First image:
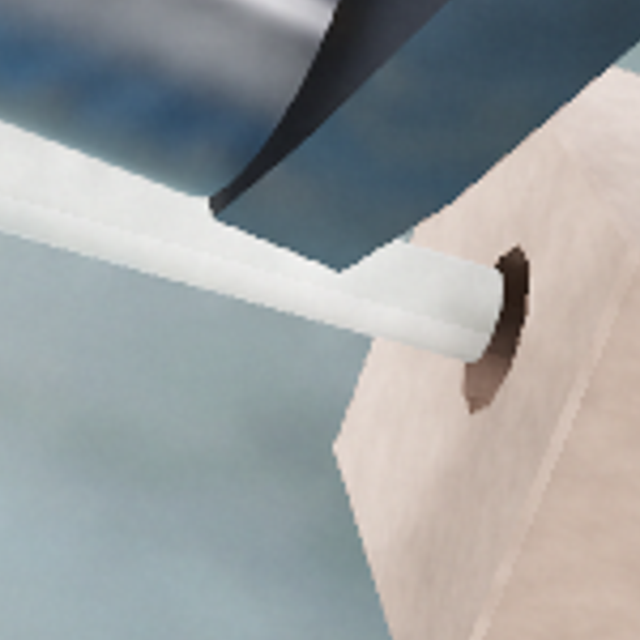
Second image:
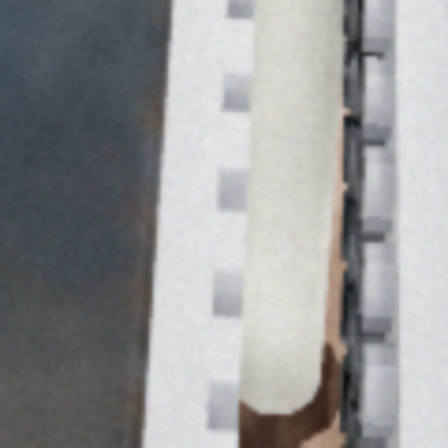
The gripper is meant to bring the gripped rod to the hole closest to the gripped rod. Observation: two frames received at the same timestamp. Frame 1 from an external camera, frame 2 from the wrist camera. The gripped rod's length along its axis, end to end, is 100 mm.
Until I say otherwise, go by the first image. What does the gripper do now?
It's lined up and straight, so push it straight in.
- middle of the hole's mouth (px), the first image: (495, 329)
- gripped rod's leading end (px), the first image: (483, 316)
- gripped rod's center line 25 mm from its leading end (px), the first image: (30, 184)
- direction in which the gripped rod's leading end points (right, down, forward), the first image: [0.89, 0.24, 0.39]
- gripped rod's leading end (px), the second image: (275, 378)
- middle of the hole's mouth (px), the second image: (267, 382)
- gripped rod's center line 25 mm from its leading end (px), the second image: (291, 86)
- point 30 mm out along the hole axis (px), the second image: (275, 28)
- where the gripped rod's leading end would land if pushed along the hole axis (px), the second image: (274, 386)
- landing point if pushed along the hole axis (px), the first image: (497, 320)
